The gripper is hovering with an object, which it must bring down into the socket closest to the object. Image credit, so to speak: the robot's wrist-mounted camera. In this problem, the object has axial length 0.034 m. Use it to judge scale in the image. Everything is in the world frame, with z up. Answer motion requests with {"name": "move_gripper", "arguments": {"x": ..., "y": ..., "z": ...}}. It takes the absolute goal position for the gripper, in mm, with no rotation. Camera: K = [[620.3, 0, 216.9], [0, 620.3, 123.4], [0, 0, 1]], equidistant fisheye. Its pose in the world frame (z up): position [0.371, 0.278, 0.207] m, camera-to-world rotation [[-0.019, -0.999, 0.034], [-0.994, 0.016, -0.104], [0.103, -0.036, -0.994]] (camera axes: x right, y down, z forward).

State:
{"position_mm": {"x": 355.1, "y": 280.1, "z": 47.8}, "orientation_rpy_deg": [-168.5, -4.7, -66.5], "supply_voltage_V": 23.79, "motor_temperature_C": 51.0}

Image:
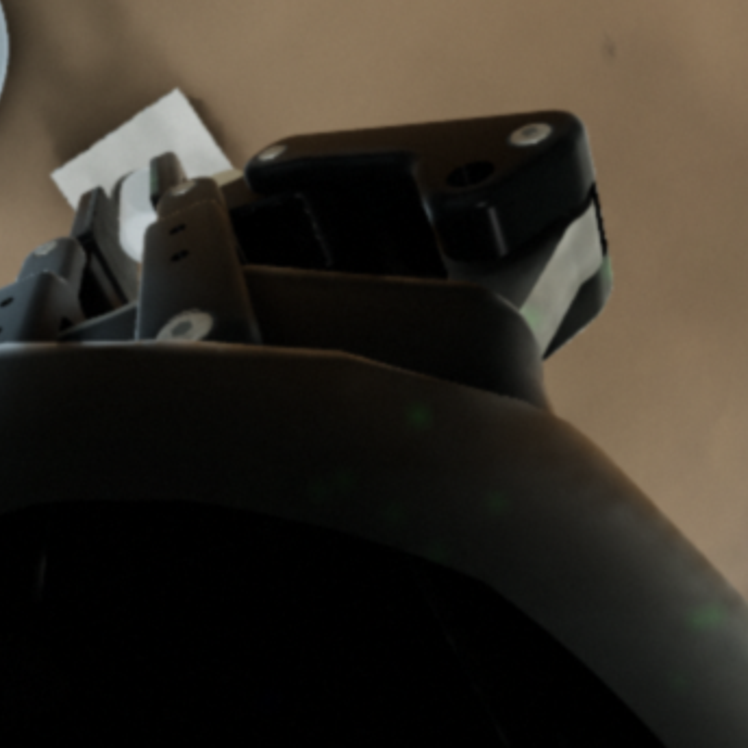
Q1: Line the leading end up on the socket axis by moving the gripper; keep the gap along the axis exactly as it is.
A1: {"name": "move_gripper", "arguments": {"x": 353.2, "y": 282.8, "z": 47.8}}
